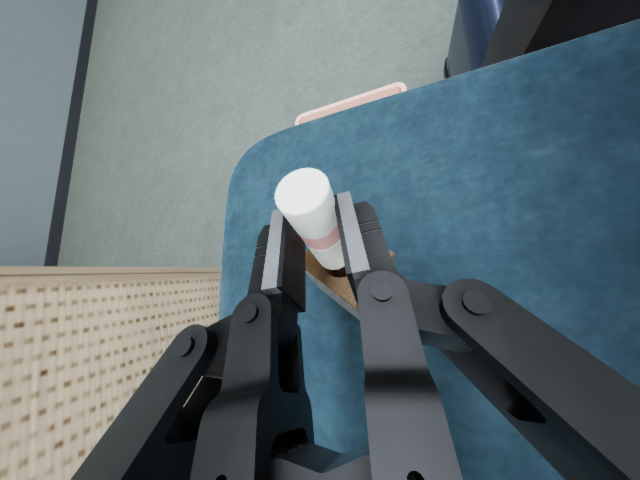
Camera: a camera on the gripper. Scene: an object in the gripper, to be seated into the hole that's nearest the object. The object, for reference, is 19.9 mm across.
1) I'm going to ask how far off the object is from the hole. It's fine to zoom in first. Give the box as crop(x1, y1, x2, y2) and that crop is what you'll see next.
crop(280, 140, 430, 290)
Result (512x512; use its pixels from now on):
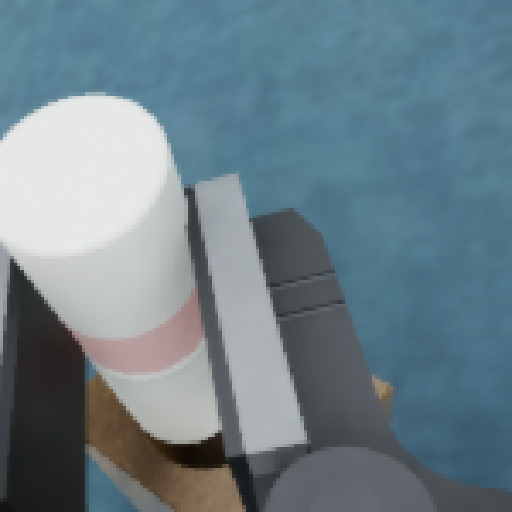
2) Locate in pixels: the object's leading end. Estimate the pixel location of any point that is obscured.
[185, 389]
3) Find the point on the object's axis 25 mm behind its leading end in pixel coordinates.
[152, 325]
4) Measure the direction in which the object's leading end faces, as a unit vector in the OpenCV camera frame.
[0.25, 0.42, 0.87]
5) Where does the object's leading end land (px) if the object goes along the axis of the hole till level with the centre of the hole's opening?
[189, 397]
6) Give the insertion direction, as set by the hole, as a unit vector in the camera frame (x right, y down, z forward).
[0.26, 0.49, 0.83]
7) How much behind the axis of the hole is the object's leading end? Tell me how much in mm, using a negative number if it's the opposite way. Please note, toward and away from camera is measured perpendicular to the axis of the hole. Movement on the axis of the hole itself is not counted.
2.5
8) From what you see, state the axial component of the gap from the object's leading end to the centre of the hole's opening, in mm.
3.3
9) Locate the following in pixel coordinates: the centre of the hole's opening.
[206, 404]
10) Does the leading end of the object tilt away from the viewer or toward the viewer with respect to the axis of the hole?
Away
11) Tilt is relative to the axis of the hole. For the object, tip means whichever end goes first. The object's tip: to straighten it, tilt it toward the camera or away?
Toward, by 5°.
